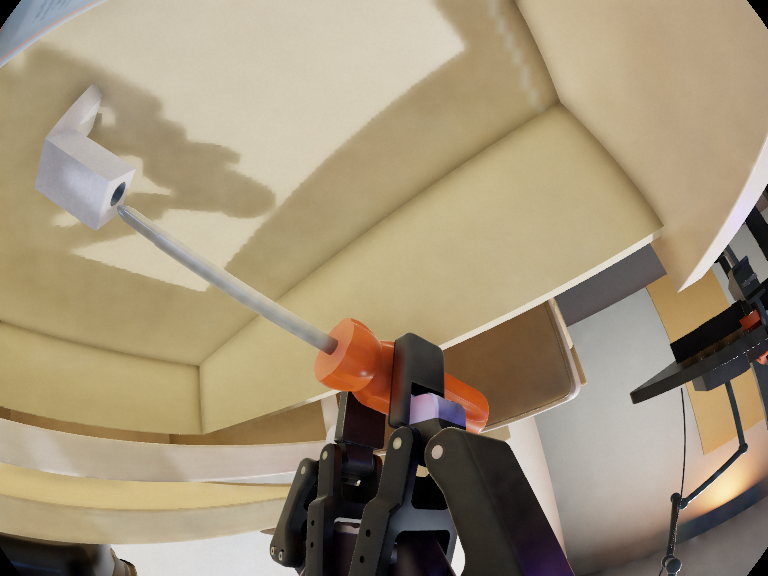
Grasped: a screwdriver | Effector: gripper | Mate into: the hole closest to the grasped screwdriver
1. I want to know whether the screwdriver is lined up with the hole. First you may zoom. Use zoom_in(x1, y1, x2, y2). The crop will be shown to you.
zoom_in(90, 150, 200, 260)
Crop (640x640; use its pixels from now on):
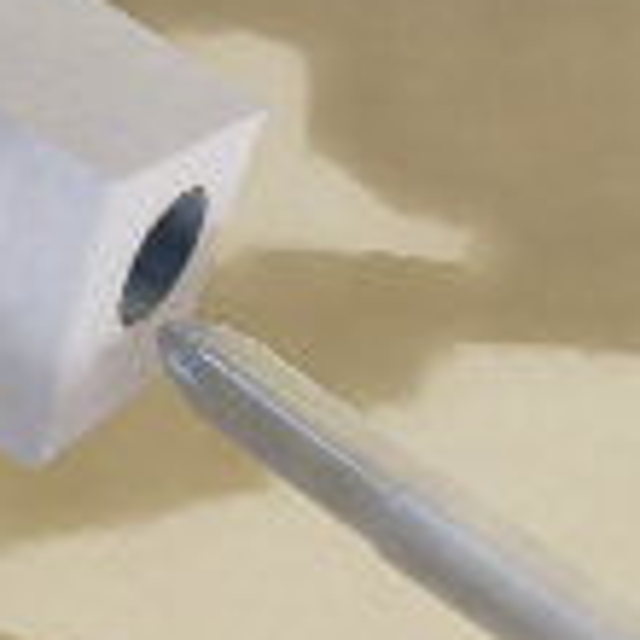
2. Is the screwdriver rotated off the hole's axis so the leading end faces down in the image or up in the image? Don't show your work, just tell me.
Up
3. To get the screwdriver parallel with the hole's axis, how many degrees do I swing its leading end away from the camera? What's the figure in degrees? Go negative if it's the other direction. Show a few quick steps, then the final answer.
If it were straight, the screwdriver would be seen about 69° from end-on
It's seen about 65° from end-on
Its back end leans 69 - 65 = 4° closer to the camera, so its leading end points farther from the camera
=> -4
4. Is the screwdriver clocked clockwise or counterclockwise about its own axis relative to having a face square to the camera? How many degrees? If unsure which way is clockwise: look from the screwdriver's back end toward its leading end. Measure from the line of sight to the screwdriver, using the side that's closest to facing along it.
Hard to tell from this view: somewhere between 24° counterclockwise and 53° counterclockwise. A closer look or another angle would help.
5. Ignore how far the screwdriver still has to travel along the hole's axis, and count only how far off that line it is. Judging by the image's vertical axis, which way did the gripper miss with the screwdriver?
Down
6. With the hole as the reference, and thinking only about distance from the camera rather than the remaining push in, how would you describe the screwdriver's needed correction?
Further from the camera
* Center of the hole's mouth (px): (163, 256)
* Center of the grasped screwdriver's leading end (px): (161, 329)
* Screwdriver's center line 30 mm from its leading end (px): (507, 581)
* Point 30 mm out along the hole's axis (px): (519, 477)
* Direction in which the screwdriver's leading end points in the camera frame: [-0.76, -0.52, -0.39]
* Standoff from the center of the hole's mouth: 3.4 mm
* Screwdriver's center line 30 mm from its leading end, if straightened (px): (529, 556)
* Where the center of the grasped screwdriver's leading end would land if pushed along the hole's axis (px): (123, 304)
